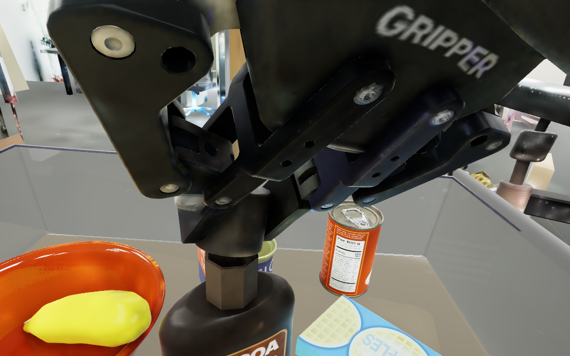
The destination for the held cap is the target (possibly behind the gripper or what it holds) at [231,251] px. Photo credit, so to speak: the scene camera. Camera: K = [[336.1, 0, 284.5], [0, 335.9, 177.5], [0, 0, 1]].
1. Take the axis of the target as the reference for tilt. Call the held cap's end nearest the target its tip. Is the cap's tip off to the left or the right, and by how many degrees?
The left, 9°

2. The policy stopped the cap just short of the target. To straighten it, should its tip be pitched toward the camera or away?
Its tip should be pitched away from the camera.

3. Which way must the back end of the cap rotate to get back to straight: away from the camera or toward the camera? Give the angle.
Toward the camera, 17°

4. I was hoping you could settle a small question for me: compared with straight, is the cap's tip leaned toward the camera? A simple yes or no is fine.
Yes

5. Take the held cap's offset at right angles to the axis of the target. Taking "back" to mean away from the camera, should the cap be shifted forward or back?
back

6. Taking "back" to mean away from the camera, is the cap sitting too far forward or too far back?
too far forward

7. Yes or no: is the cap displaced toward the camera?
Yes

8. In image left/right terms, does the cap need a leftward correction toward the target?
No

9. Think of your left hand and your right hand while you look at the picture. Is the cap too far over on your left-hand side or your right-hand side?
It's too far over on the left-hand side.

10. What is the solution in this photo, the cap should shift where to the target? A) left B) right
B
